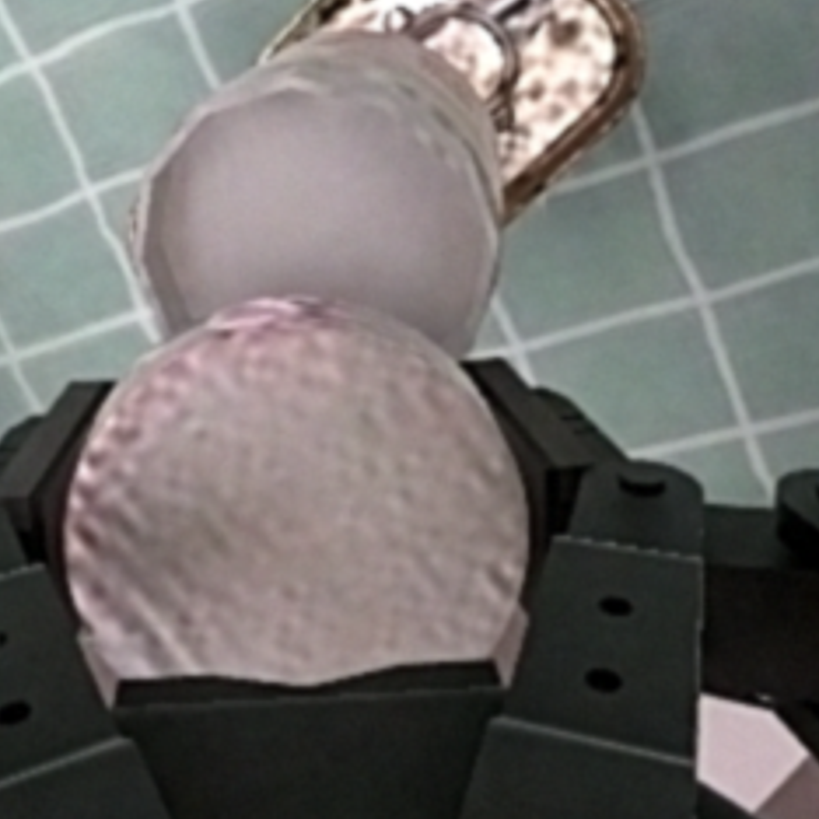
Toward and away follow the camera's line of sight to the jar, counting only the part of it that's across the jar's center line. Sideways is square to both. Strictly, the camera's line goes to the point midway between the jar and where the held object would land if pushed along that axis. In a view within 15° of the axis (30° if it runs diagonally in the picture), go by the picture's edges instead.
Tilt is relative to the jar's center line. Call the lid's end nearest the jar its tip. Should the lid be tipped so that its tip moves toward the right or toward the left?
Its tip should move toward the right.
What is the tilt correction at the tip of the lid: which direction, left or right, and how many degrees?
Right, 11.3°
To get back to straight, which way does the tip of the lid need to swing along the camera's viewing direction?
Toward the camera
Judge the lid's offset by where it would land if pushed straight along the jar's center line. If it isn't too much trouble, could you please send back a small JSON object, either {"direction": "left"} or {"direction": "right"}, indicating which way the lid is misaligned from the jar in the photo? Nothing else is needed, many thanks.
{"direction": "right"}
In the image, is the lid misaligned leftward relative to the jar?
No
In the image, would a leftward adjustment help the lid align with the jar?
Yes
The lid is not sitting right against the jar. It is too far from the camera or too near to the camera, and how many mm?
Too far from the camera, by 25 mm.
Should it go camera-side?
Yes.
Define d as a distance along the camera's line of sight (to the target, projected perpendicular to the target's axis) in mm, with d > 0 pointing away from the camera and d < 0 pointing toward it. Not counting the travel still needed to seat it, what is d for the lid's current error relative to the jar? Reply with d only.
25
